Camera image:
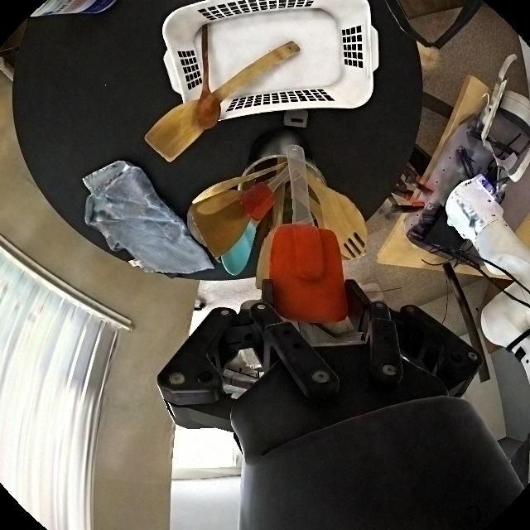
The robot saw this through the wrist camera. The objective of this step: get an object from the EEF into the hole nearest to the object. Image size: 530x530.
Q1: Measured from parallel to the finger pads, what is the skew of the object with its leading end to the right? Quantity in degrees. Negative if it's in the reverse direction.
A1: 1
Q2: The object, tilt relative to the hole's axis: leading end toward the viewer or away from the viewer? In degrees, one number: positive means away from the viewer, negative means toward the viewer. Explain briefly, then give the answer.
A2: Leading end at (294, 145)
50 mm back along its center line: (296, 162)
If it were straight, that would be at (297, 160)
The difference has a component of 1.7 px away from the viewer
At about 0.73 px/mm, that's 1.7 / 0.73 = 2.3 mm
Its rear end leans asin(2.3 / 50) = 3° that way, so its leading end points toward the viewer
Answer: -3
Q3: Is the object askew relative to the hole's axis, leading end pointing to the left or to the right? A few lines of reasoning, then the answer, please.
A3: Leading end at (294, 145)
50 mm back along its center line: (296, 162)
If it were straight, that would be at (297, 160)
The difference has a component of 1.2 px to the left
At about 0.82 px/mm, that's 1.2 / 0.82 = 1.5 mm
Its rear end leans asin(1.5 / 50) = 2° that way, so its leading end points to the right
Answer: right
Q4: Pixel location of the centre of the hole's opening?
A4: (296, 120)
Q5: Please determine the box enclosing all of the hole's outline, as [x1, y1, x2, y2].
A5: [290, 118, 303, 122]
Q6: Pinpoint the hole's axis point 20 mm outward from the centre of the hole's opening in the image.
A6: (298, 123)
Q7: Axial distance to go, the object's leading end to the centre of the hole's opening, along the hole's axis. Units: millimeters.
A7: Unclear from this far: about 111 to 159 mm. A closer look would settle it.
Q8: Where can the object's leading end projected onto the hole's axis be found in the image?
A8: (305, 145)
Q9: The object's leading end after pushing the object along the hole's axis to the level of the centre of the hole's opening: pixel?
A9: (288, 121)
